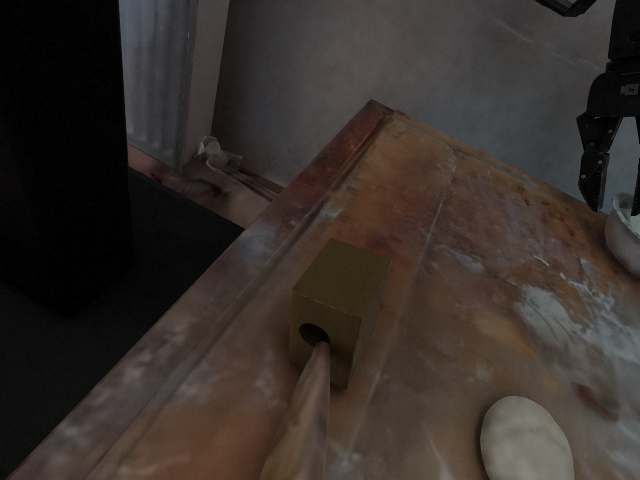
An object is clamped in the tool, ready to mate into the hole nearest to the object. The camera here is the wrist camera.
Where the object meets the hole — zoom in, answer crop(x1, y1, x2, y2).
crop(220, 310, 380, 470)
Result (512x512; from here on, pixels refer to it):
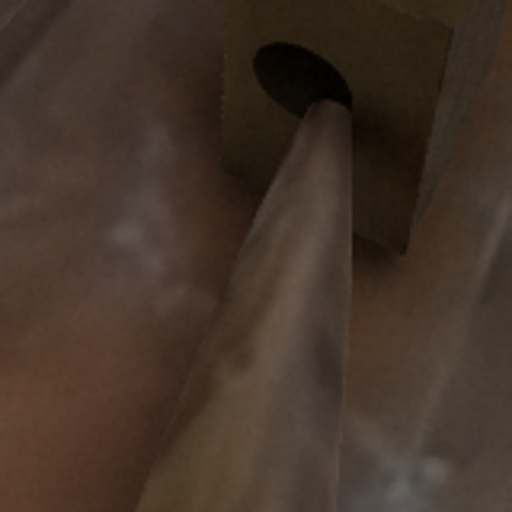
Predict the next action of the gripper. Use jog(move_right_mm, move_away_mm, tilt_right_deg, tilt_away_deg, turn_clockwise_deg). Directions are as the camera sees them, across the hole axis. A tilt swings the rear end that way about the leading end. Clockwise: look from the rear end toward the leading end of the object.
jog(-7.0, -1.5, -12, 12, 0)
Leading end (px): [331, 109]
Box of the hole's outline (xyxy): [253, 42, 353, 123]
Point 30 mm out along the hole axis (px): [224, 212]
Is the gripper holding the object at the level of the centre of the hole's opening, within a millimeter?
Yes
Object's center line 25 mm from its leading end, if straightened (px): [269, 217]
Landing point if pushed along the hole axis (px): [332, 107]
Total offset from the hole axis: 7.2 mm
